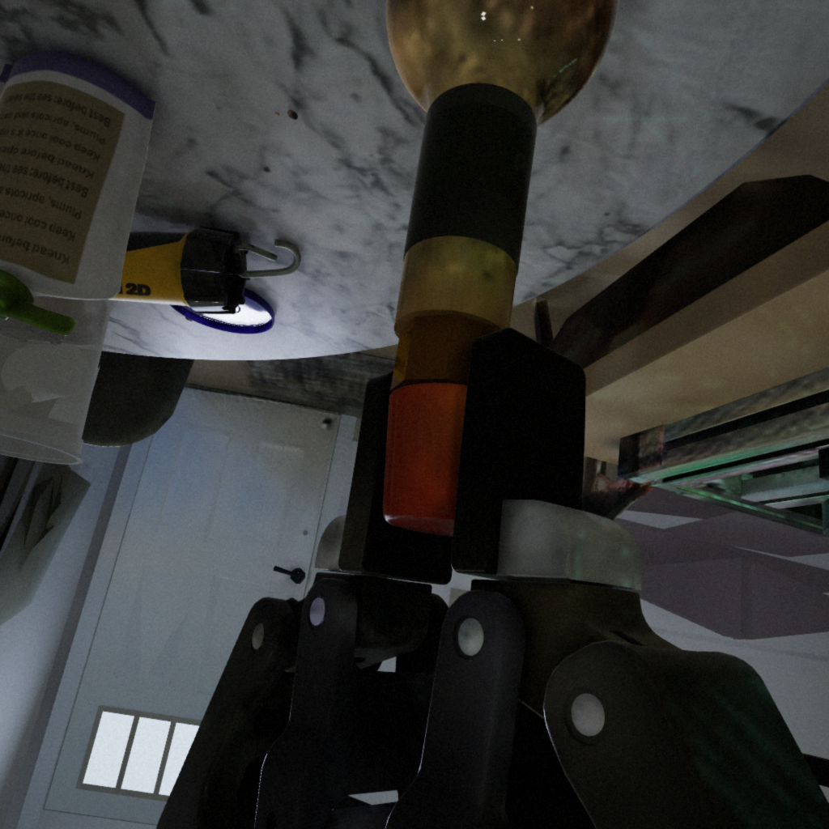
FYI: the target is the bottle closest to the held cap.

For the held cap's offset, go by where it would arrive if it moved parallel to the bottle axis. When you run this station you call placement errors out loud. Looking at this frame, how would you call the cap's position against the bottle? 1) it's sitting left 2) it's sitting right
2

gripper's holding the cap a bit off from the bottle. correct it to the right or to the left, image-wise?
to the left

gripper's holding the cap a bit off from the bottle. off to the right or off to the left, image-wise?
to the right

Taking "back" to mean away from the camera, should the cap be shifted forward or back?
forward

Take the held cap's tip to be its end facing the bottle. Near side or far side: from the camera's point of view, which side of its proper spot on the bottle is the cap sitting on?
Far side

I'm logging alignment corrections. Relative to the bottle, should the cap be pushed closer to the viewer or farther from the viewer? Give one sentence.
It should be pushed closer to the viewer.
